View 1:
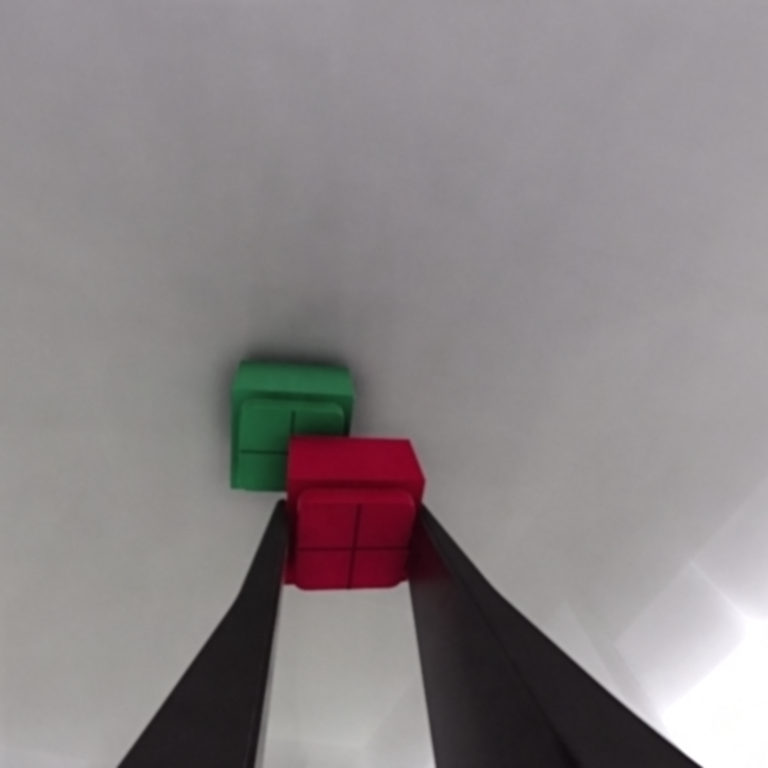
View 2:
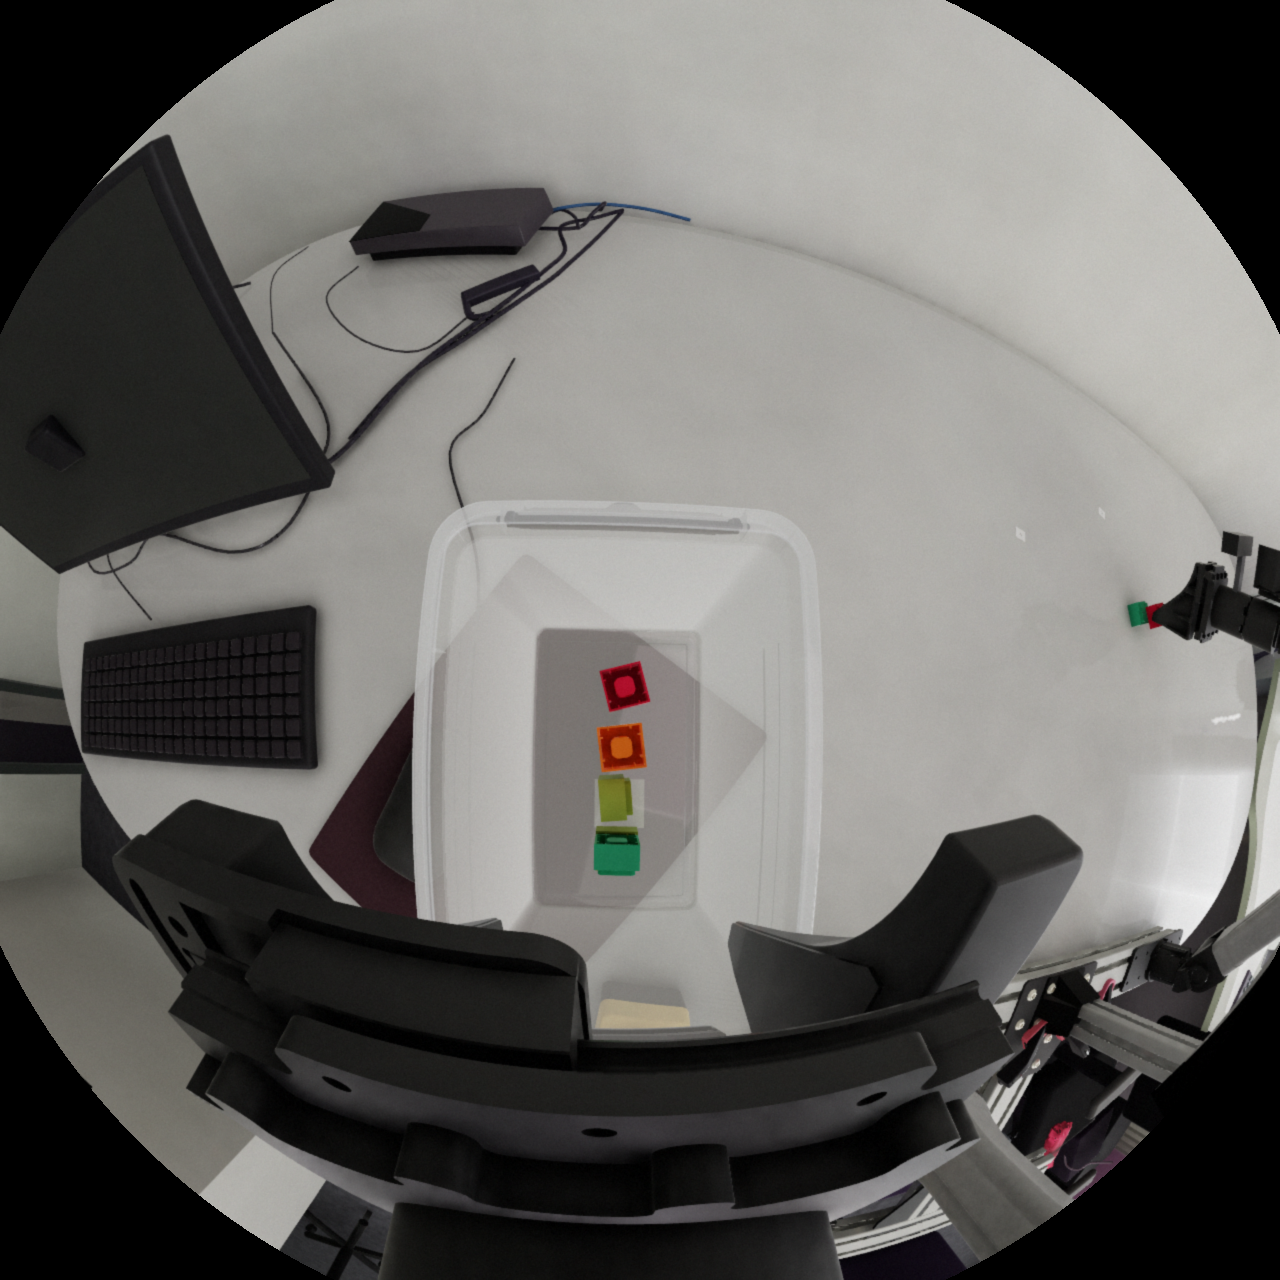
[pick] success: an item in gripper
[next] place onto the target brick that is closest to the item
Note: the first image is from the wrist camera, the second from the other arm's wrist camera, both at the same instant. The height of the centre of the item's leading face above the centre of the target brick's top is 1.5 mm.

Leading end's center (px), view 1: [346, 486]
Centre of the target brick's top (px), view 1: [290, 453]
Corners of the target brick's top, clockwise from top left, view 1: [239, 405], [346, 411], [335, 494], [237, 493]
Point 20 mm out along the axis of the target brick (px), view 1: [288, 501]
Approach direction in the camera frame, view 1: [-0.16, -0.42, 0.89]
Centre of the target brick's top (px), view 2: [1145, 611]
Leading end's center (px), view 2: [1151, 617]
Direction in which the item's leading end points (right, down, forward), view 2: [-0.04, 0.19, 0.98]
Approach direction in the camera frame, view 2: [-0.05, 0.17, 0.98]
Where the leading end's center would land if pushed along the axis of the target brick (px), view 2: [1151, 617]
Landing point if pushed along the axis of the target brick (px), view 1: [345, 483]
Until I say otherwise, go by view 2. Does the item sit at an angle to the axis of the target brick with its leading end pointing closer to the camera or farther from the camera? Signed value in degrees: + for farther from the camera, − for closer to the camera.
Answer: 0
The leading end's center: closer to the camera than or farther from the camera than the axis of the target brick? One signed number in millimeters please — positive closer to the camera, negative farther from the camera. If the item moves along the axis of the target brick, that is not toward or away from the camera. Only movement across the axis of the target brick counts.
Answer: -15.5
